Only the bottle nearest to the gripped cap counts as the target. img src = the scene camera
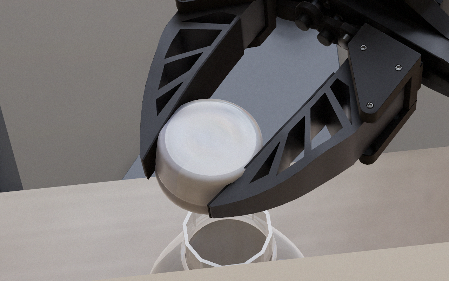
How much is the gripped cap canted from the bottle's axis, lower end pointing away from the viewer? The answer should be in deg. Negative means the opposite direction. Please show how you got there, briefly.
If it were straight, the gripped cap would be seen about 31° from end-on
It's seen about 35° from end-on
Its upper end leans 35 - 31 = 4° away from the viewer, so its lower end points toward the viewer
Answer: -4
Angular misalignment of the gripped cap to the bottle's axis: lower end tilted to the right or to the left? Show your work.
Lower end at (209, 170)
20 mm back along its center line: (210, 139)
If it were straight, that would be at (207, 142)
The difference has a component of 2.9 px to the right
At about 2.73 px/mm, that's 2.9 / 2.73 = 1.1 mm
Its upper end leans asin(1.1 / 20) = 3° that way, so its lower end points to the left
Answer: left
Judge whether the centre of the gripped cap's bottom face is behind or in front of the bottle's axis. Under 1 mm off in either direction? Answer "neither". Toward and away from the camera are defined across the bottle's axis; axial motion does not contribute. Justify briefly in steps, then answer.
Lower end at (209, 170), bottle at (227, 228)
Gap along the axis ≈ 27.0 mm
Pushed straight on, it lands at (210, 205)
Its miss has a component of 23.9 px away from the viewer
Scale that way ≈ 2.23 px/mm
Offset = 23.9 / 2.23 = 10.7 mm
Answer: behind
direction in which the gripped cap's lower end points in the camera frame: [-0.03, 0.59, 0.81]
